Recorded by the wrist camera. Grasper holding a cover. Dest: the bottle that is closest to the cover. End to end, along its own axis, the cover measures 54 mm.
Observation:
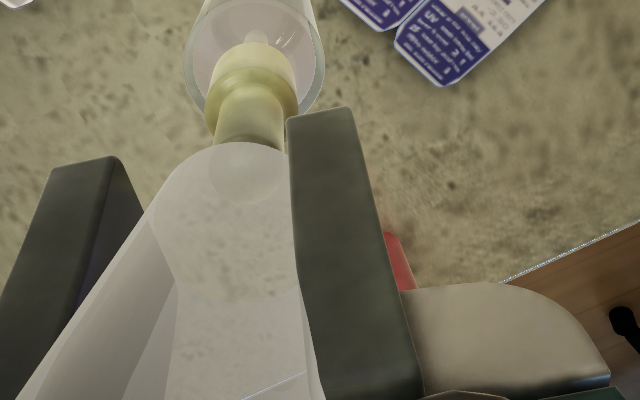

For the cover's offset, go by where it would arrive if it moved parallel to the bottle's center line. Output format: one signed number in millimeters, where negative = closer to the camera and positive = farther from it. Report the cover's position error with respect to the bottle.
-3.8

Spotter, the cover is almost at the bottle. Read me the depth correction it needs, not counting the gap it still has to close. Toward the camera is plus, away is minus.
-3.8 mm

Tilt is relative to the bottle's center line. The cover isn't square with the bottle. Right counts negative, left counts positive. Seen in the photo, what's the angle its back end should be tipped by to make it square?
-4°

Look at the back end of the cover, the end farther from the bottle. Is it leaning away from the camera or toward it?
Toward it

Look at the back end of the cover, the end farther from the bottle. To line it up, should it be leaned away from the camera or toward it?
Away

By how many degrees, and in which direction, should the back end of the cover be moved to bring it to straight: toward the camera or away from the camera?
8°, away from the camera
